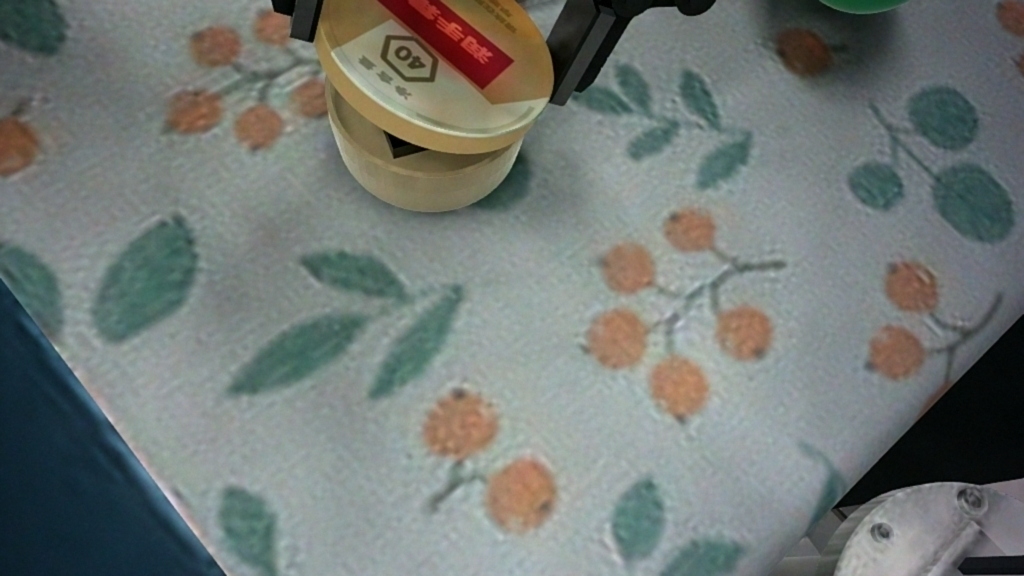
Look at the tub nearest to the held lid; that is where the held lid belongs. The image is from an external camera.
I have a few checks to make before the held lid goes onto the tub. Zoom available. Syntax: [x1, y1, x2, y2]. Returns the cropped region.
[250, 0, 580, 330]
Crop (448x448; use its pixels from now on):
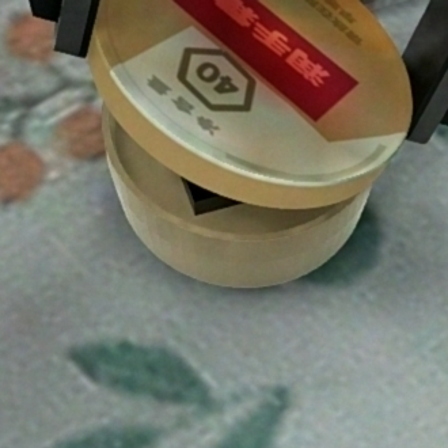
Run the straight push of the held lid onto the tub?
Not yet. Swing the held lid's top 17° left and 9° to the near side, pivoting on its bottom. Then push it straight on.
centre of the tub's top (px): [244, 117]
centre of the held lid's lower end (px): [249, 80]
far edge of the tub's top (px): [247, 4]
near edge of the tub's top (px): [241, 242]
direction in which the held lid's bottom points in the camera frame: [-0.39, 0.48, 0.79]
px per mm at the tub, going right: 4.2
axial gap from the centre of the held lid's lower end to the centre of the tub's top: 13 mm
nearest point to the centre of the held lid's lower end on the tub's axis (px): [245, 82]
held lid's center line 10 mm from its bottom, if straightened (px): [249, 51]
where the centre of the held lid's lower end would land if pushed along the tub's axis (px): [248, 115]
